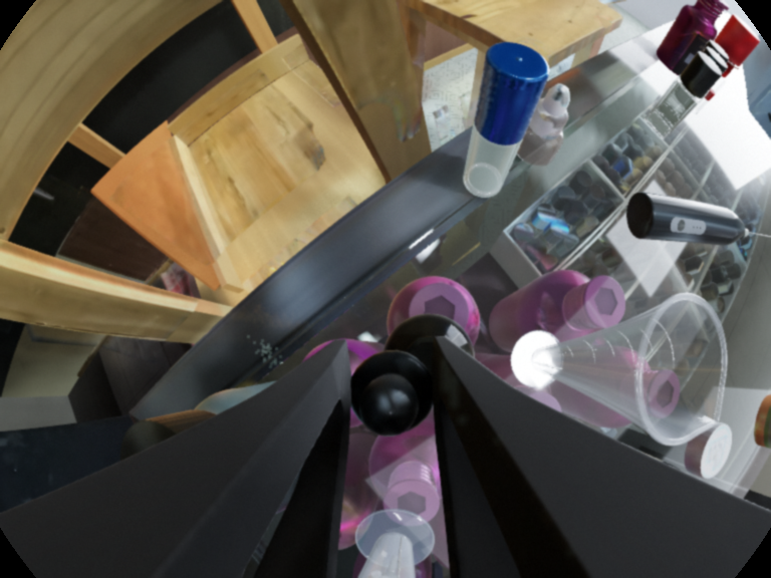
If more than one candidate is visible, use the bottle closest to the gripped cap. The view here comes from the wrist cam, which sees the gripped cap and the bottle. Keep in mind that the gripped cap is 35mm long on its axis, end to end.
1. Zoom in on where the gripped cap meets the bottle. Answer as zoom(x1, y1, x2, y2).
zoom(320, 280, 530, 490)
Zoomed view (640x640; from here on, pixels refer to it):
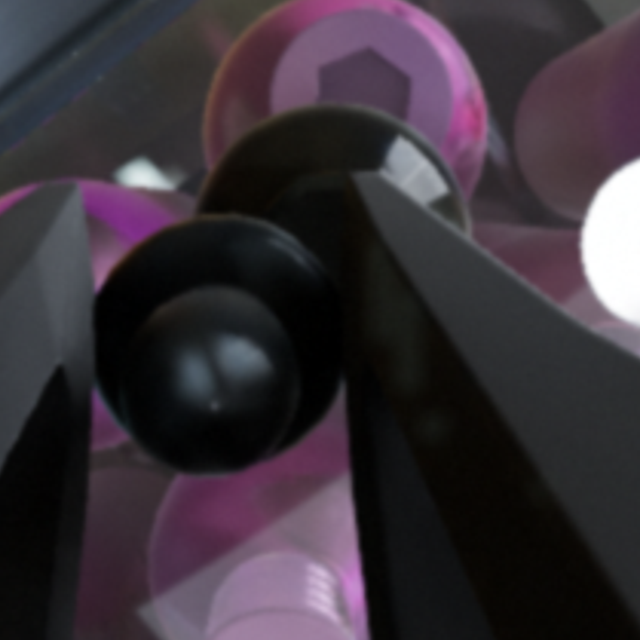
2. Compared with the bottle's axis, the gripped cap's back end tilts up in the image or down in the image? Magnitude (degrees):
0°
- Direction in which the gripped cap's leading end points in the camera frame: [0.05, 0.17, 0.98]
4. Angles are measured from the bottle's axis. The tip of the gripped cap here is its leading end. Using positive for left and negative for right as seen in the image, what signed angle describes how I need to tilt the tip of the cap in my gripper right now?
-4°
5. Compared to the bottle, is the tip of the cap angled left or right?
Left.
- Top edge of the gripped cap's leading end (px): [221, 212]
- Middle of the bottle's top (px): [335, 255]
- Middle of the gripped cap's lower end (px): [221, 327]
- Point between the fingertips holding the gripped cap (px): [215, 242]
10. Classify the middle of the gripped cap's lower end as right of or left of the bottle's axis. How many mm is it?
11 mm left
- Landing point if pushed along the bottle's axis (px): [224, 323]
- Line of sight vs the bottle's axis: 4°
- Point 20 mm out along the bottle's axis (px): [342, 271]
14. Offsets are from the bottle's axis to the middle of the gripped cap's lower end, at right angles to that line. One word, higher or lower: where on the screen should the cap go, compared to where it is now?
higher
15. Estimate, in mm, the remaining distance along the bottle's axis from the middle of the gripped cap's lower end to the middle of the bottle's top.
Unclear from nearly end-on: roughly 0 to 5 mm. A side view would settle it.
